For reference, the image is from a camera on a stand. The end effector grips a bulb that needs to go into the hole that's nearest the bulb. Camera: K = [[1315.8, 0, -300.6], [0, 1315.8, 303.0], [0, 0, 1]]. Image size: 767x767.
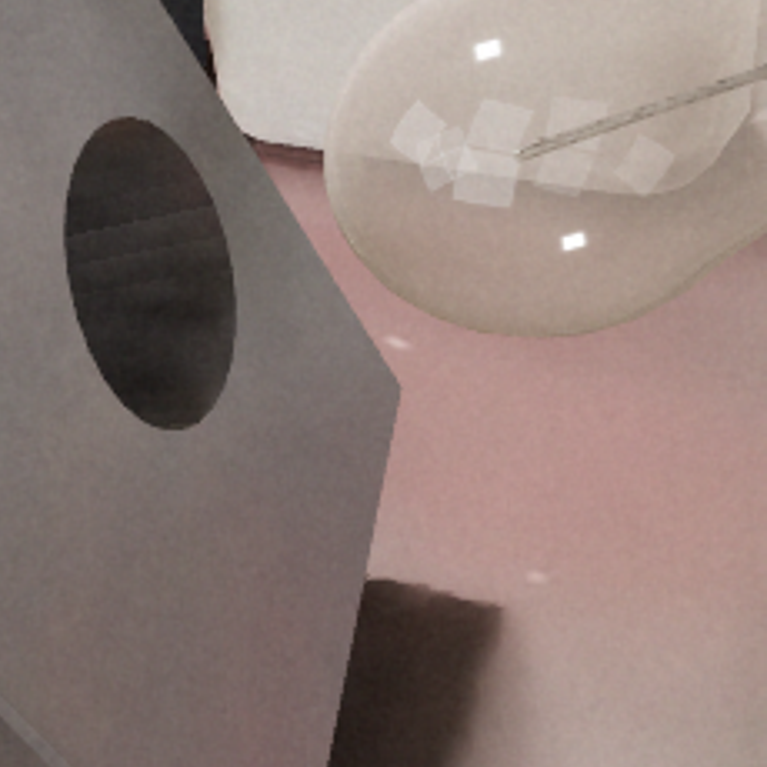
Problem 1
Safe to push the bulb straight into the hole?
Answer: Not yet. Swing the bulb's back end 8° down in the image, pivoting on its leading end. Move the bulb 1.9 mm down in the image and 1.9 mm towards the camera. Then guide it straight in.
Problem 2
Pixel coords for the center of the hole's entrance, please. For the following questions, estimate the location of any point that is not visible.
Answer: x=156, y=272
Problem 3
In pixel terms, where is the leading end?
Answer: x=348, y=211
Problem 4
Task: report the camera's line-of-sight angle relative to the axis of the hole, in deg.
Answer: 61
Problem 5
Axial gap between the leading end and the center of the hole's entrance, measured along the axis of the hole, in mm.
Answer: 15.0 mm
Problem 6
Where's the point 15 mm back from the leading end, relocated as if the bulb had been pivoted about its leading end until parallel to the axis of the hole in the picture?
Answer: x=582, y=165
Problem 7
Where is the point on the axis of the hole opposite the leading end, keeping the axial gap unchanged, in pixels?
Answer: x=343, y=238
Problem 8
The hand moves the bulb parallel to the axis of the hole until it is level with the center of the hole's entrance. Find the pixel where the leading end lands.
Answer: x=163, y=247
